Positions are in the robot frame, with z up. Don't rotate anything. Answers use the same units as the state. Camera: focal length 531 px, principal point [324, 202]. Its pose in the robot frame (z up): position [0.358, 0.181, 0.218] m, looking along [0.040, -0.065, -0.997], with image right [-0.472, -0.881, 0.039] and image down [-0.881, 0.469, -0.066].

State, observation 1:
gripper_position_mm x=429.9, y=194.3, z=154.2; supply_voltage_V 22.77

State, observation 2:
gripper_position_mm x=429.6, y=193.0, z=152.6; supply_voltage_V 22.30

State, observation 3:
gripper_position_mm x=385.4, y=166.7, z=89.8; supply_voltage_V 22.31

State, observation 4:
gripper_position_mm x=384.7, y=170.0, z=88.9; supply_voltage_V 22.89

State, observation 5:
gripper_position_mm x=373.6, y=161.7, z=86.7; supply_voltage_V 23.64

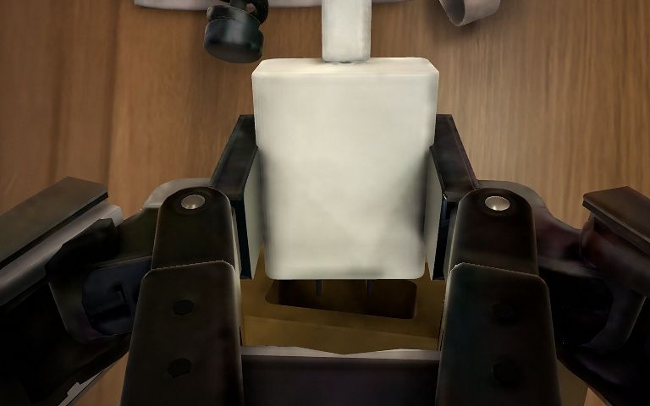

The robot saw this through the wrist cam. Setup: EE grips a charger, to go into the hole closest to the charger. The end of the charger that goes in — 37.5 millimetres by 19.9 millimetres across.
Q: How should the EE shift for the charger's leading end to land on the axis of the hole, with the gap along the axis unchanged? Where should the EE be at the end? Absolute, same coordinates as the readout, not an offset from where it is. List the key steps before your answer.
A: Now at x=373.6, y=161.7, z=86.7
Move by x=2.3, y=-1.9, z=-7.3
x: 373.6 + 2.3 = 375.9
y: 161.7 - 1.9 = 159.8
z: 86.7 - 7.3 = 79.4
So: x=375.9, y=159.8, z=79.4
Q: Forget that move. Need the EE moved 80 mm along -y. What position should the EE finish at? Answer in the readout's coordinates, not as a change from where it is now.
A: x=373.6, y=81.7, z=86.7
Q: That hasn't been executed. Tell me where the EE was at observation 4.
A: x=384.7, y=170.0, z=88.9
